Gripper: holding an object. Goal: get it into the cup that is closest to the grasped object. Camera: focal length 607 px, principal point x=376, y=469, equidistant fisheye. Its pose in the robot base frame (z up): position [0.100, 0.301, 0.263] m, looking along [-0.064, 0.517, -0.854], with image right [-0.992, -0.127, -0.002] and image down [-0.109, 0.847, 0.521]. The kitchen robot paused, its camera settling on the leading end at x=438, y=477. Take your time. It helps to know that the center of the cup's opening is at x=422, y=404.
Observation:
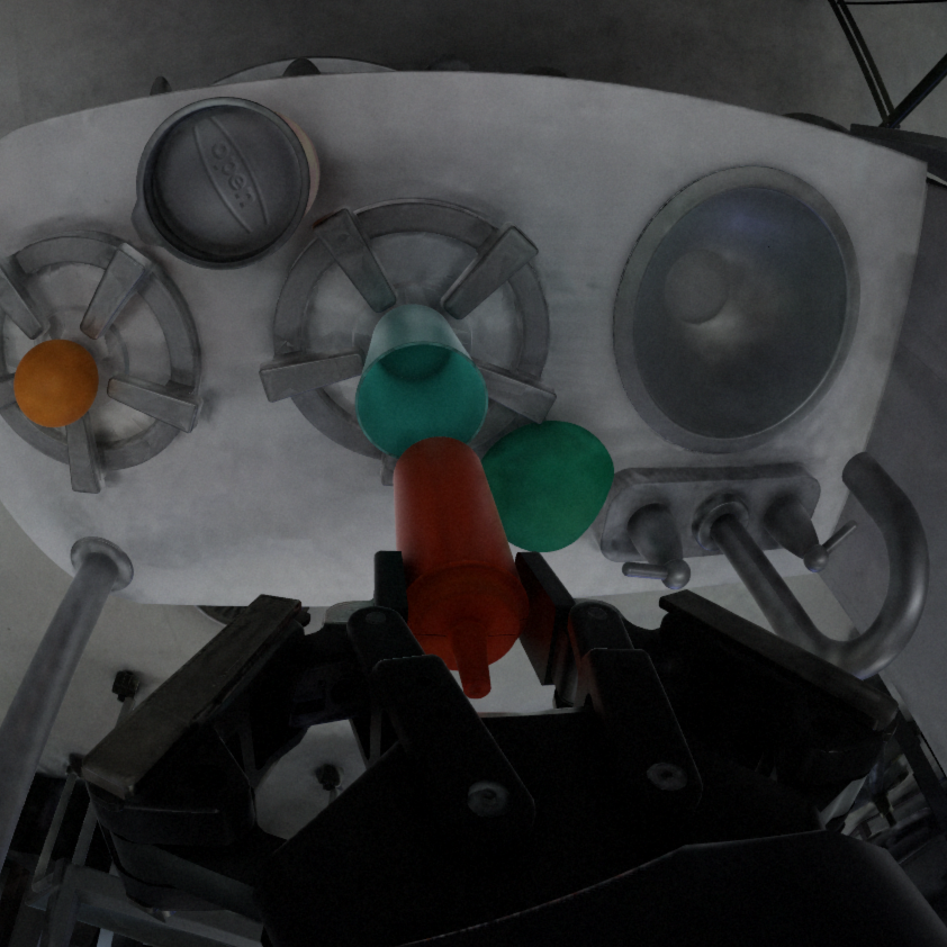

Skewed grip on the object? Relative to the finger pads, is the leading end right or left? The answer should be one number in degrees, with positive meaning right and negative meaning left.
1.6

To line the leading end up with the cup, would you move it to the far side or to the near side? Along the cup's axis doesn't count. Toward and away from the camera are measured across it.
near side

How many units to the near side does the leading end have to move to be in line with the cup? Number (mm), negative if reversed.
30.4

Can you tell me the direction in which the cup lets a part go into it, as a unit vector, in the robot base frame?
[0.00, 0.00, -1.00]

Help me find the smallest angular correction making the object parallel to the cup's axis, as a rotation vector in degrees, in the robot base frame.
[-7, -1, 0]

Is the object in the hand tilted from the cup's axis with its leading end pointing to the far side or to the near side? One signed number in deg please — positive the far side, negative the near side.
6.7

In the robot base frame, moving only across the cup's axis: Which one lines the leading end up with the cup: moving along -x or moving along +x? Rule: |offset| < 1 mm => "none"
+x

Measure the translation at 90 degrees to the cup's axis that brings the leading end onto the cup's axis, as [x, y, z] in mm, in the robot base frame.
[10.9, -28.4, 0.0]
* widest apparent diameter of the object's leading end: 90 px
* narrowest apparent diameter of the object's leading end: 81 px
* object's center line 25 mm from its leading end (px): x=444, y=508
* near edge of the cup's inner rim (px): x=412, y=345
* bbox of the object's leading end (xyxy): [393, 435, 482, 517]
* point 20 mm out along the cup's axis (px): x=425, y=430
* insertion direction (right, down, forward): [0.00, -0.52, 0.85]
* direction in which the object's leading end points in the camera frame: [0.01, -0.42, 0.91]
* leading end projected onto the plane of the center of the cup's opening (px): x=437, y=474
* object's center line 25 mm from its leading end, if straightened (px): x=444, y=516
